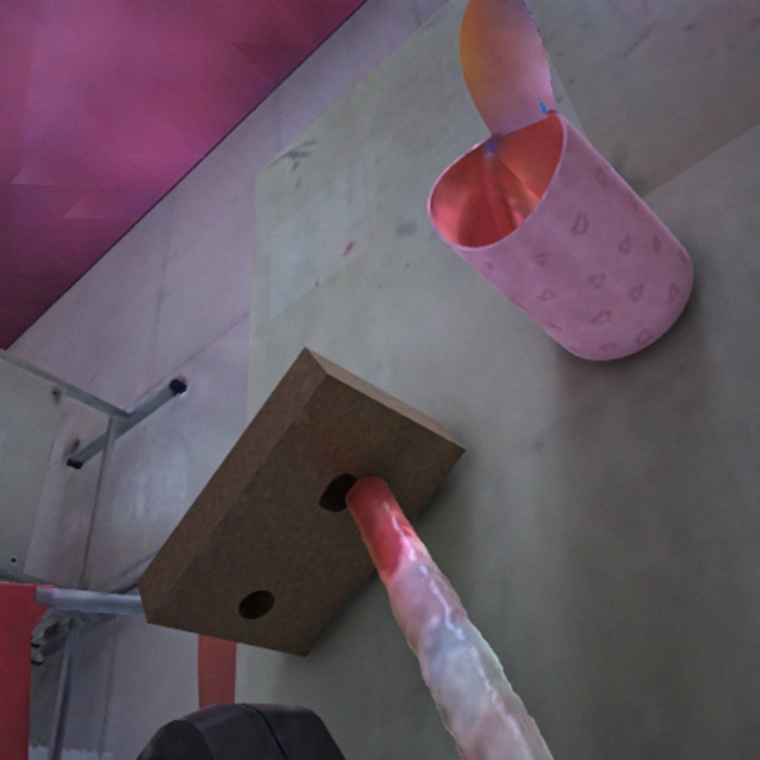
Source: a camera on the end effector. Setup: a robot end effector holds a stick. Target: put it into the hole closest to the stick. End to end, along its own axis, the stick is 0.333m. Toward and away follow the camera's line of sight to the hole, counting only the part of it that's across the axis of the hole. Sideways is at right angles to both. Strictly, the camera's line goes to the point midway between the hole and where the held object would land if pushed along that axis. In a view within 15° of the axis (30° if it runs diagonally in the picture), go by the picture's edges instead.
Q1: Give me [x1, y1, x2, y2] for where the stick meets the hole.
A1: [260, 410, 460, 610]
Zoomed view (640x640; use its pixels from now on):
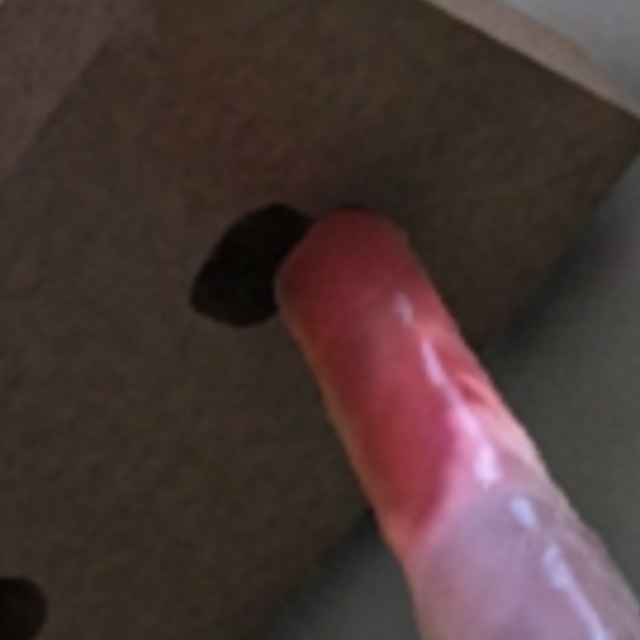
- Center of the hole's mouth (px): [257, 267]
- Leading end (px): [340, 266]
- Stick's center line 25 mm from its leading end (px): [391, 361]
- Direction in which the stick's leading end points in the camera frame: [-0.27, -0.35, 0.90]
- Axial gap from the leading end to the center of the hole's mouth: 3.6 mm
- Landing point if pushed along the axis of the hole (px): [330, 251]
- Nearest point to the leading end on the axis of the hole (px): [268, 282]
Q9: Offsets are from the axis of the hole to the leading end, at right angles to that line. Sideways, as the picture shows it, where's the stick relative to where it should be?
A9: Too far right
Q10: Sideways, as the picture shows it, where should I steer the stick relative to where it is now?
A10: Further left
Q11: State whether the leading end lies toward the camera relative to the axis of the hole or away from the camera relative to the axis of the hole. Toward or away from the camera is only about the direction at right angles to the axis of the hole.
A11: Away
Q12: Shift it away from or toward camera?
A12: Toward
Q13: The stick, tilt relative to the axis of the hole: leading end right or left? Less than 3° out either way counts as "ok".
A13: Right
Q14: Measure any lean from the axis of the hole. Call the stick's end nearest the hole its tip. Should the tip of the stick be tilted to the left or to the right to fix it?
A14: The tip should be tilted to the left.
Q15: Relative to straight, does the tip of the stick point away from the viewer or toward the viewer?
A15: away
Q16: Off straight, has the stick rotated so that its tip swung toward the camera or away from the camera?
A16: Away from the camera
